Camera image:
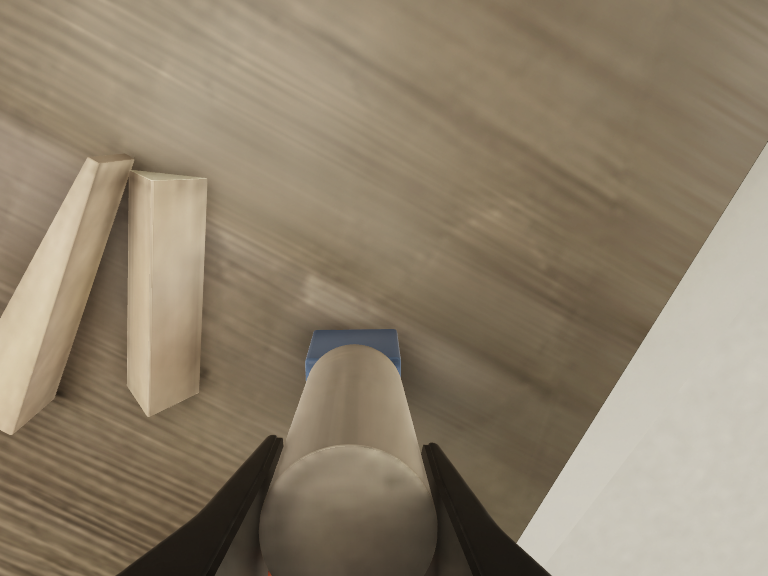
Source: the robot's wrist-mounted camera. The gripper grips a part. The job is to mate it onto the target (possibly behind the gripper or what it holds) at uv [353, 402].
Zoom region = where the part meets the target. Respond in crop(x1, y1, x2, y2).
crop(170, 146, 600, 576)
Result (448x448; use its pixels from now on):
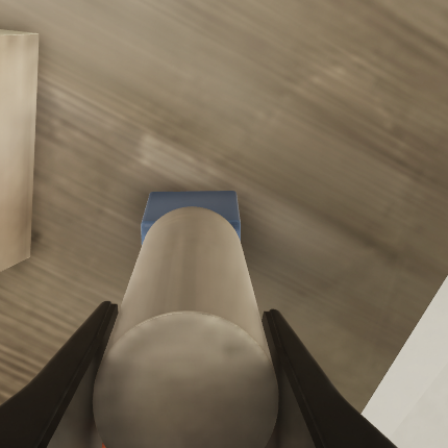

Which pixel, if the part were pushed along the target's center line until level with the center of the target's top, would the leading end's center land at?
(192, 250)

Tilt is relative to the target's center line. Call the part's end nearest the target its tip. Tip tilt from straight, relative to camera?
9° away from the camera.

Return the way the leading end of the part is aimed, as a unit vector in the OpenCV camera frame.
[-0.04, -0.09, 0.99]

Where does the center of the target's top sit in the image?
(191, 267)

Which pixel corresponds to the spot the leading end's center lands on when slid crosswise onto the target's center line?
(191, 273)

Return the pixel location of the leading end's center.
(191, 256)

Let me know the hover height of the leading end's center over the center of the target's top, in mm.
4.1 mm

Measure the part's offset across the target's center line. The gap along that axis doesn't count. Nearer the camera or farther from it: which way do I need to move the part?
Farther from it.

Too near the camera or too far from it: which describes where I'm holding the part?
Too near the camera.

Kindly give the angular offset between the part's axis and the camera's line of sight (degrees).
15°

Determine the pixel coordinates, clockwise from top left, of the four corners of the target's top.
(140, 222), (241, 221), (240, 311), (143, 312)

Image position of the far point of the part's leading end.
(189, 305)

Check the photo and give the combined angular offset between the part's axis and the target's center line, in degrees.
9°
